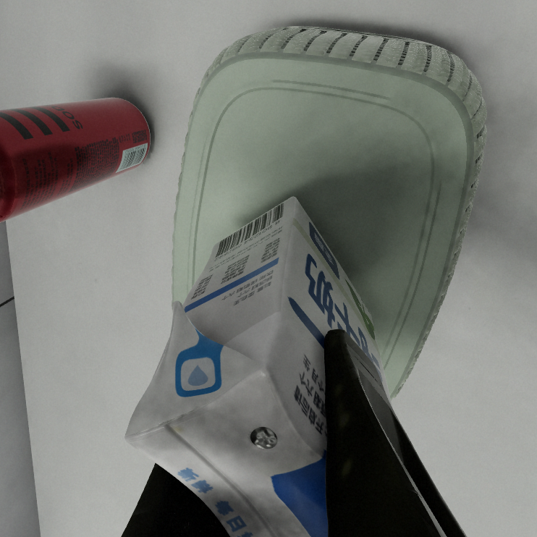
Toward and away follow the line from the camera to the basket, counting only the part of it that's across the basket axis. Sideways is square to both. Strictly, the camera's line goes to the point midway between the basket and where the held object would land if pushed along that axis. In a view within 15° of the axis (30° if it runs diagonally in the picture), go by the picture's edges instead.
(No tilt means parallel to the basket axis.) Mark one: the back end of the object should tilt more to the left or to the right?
left

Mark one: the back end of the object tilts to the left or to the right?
right

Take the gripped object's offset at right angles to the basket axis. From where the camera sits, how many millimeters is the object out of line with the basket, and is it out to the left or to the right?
2 mm, to the right

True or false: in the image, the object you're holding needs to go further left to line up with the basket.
True

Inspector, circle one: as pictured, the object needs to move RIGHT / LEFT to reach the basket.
Left
